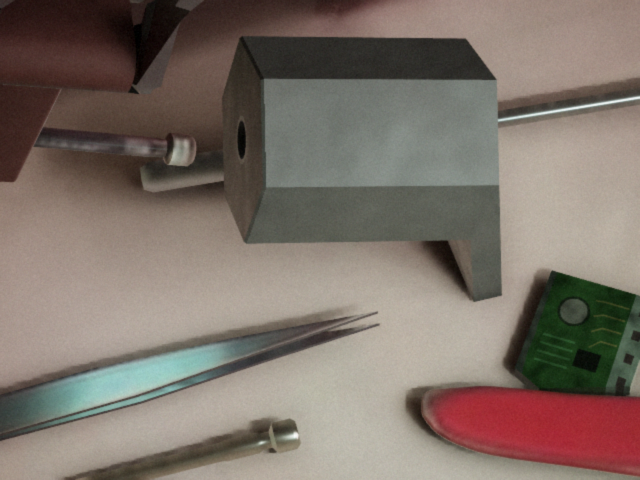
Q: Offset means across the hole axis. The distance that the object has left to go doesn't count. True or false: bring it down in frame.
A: False

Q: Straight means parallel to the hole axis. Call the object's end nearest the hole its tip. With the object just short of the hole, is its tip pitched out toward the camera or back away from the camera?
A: Back away from the camera

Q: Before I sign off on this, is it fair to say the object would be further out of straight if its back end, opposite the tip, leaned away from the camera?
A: No

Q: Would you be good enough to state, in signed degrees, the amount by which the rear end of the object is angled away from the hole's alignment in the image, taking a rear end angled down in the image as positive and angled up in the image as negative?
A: -5°

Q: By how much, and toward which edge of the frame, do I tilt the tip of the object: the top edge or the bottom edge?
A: 5° toward the top edge

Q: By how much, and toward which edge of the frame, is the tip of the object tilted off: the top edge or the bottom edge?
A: 5° toward the bottom edge

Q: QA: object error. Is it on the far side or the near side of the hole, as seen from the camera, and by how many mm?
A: Near side, 2 mm

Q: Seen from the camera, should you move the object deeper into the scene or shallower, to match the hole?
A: Deeper
